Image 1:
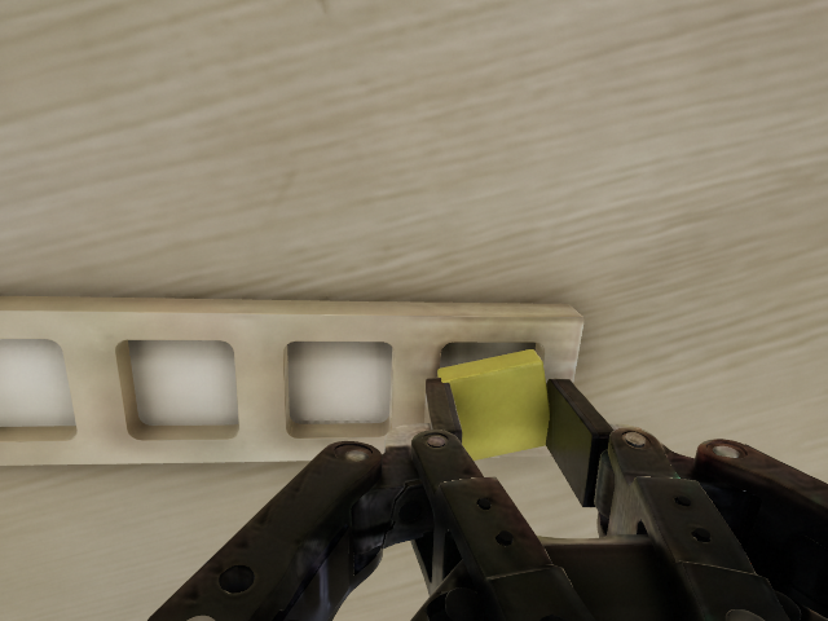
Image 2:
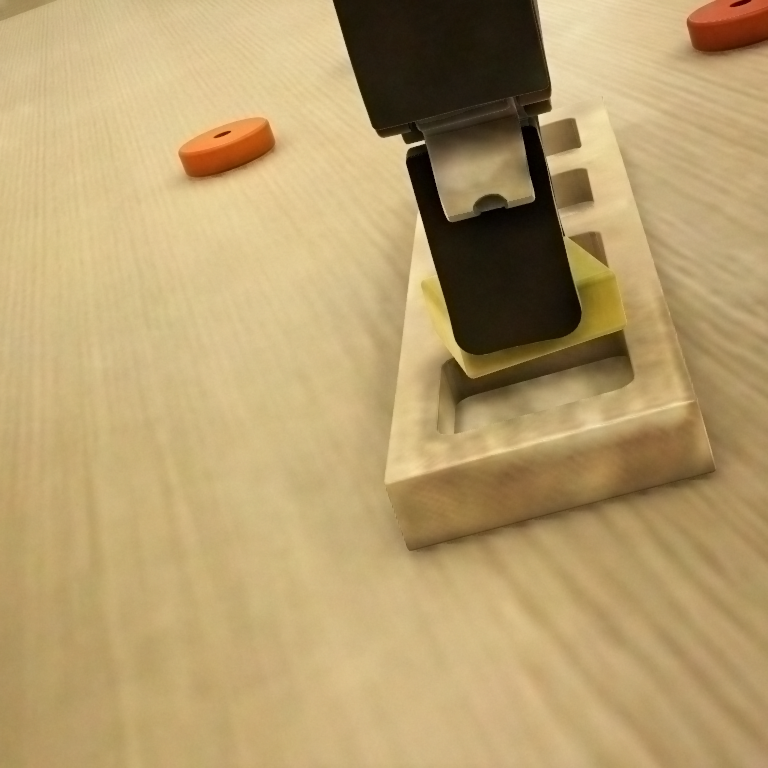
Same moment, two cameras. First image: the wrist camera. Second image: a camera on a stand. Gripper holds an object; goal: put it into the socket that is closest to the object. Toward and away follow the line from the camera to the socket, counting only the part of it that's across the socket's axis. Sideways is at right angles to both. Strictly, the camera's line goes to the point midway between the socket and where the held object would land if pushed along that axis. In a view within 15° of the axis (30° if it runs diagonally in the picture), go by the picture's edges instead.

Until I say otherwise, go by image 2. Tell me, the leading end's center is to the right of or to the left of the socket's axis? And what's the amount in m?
0.001 m right
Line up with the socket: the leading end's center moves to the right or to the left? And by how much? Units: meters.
0.001 m left
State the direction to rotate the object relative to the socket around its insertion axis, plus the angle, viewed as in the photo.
clockwise, 14.2°
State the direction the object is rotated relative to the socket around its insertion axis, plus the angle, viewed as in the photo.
counterclockwise, 14.2°
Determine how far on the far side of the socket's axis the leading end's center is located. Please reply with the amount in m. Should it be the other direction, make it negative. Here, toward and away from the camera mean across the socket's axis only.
0.001
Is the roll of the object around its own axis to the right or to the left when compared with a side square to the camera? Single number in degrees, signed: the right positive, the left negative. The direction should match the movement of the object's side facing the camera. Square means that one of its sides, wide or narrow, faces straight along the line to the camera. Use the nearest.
10.1
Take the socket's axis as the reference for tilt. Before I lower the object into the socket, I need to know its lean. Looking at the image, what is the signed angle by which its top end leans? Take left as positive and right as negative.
-2.5°
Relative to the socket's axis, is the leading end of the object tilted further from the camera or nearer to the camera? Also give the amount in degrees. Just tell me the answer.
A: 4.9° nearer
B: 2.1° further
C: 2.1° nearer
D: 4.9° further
C
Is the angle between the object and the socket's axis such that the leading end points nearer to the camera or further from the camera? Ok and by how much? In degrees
2.1° nearer
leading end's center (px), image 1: [492, 398]
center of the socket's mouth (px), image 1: [489, 390]
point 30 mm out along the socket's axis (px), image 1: [513, 440]
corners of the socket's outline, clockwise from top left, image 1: [441, 341], [546, 342], [533, 435], [434, 436]
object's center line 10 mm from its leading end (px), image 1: [498, 413]
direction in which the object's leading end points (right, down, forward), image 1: [-0.06, -0.30, 0.95]
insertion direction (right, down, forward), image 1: [-0.10, -0.34, 0.94]
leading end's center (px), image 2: [526, 330]
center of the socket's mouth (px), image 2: [532, 371]
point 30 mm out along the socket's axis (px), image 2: [484, 222]
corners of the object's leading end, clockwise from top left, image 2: [433, 332], [577, 284], [630, 328], [469, 382]
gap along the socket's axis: 0.008 m
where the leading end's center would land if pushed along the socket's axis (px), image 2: [538, 367]
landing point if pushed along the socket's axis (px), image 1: [486, 387]
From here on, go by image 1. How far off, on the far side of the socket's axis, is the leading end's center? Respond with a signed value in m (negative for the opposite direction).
-0.002
